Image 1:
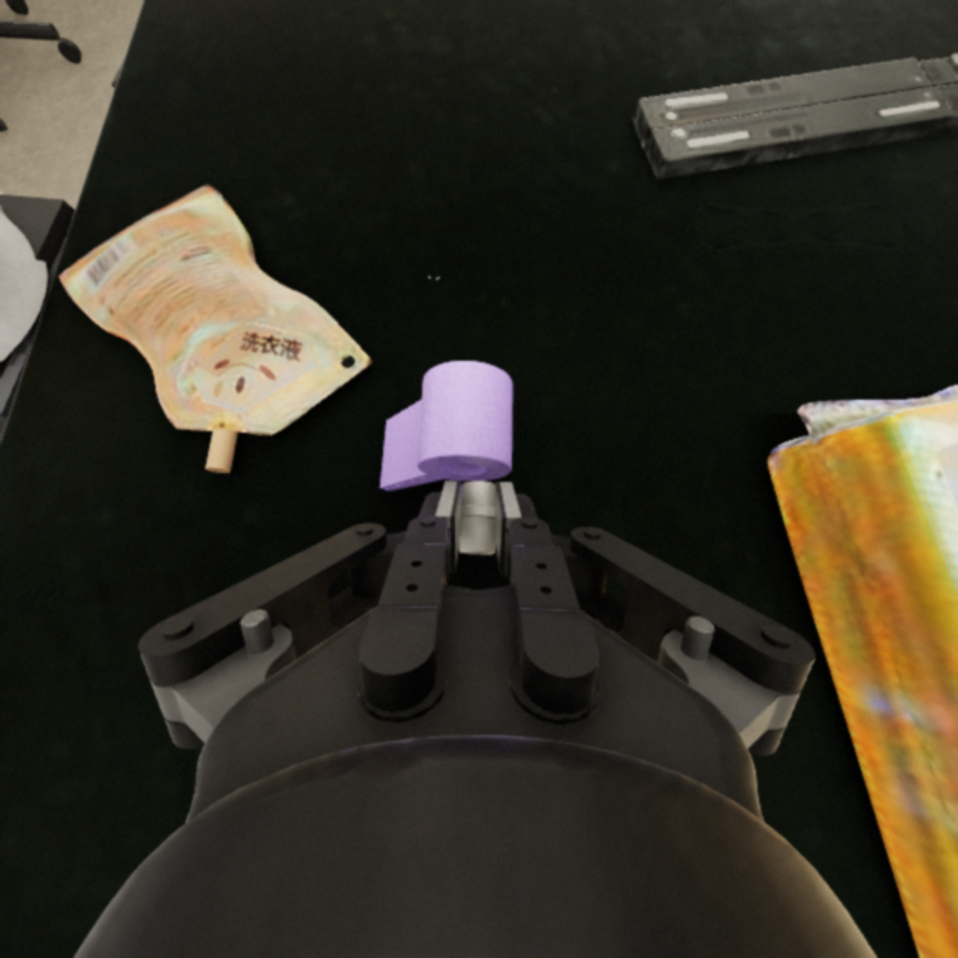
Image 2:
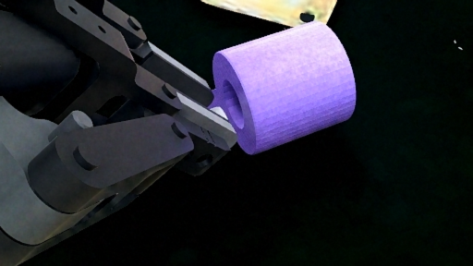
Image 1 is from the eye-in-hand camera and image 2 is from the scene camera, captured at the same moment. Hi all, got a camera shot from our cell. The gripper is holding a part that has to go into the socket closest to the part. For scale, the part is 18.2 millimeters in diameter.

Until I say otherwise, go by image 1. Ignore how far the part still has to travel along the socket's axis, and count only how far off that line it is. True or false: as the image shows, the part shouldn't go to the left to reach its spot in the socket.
False

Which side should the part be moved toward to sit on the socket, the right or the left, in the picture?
left

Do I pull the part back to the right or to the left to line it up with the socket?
left

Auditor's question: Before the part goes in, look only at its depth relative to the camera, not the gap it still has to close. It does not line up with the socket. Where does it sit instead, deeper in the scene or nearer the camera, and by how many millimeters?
Deeper in the scene, 1.7 mm

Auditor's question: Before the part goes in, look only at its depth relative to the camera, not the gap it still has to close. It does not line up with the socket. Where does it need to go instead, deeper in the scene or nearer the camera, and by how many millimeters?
Nearer the camera, 1.7 mm

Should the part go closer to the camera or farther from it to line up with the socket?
Closer
